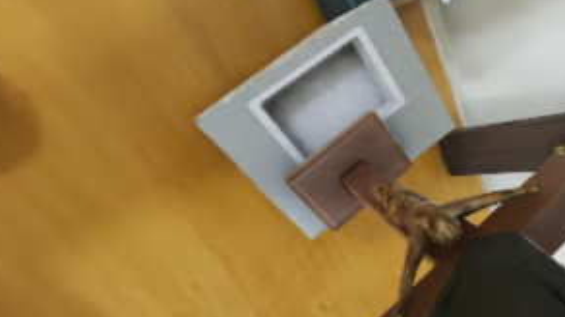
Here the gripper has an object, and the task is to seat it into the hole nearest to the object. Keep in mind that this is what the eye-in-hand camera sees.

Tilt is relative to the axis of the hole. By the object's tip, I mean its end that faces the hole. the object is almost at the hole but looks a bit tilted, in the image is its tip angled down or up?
its tip is angled down.
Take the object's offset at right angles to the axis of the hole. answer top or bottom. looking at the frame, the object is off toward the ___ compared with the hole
bottom
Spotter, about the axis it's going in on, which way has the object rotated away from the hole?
Counterclockwise
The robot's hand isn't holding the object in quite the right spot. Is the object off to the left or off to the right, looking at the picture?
It's off to the right.
